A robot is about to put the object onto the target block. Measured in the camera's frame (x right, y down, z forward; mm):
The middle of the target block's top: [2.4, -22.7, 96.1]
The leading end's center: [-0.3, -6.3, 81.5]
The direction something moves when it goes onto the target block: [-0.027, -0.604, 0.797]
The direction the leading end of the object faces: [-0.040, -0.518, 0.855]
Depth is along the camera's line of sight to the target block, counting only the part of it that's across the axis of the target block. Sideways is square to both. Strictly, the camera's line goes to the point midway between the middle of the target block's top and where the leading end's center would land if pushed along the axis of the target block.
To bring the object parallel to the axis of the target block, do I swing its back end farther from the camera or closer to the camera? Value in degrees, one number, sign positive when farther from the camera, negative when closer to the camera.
5.9
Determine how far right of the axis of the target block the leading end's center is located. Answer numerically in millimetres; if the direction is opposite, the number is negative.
-3.6
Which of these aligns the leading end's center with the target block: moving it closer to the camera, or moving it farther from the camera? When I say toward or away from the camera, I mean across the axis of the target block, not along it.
closer
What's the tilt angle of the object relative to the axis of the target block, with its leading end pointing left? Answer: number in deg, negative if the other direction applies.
1.2
